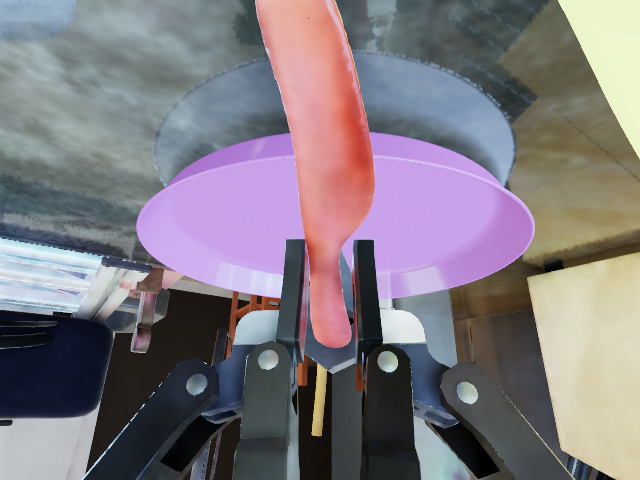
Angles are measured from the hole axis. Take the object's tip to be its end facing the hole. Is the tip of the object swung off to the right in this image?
No.
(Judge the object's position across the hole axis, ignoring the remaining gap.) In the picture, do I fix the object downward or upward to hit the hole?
Fix it upward in the picture.
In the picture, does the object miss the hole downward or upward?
It misses downward in the picture.
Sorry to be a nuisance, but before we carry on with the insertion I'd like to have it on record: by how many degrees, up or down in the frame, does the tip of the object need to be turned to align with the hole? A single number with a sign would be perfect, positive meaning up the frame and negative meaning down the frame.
+15°
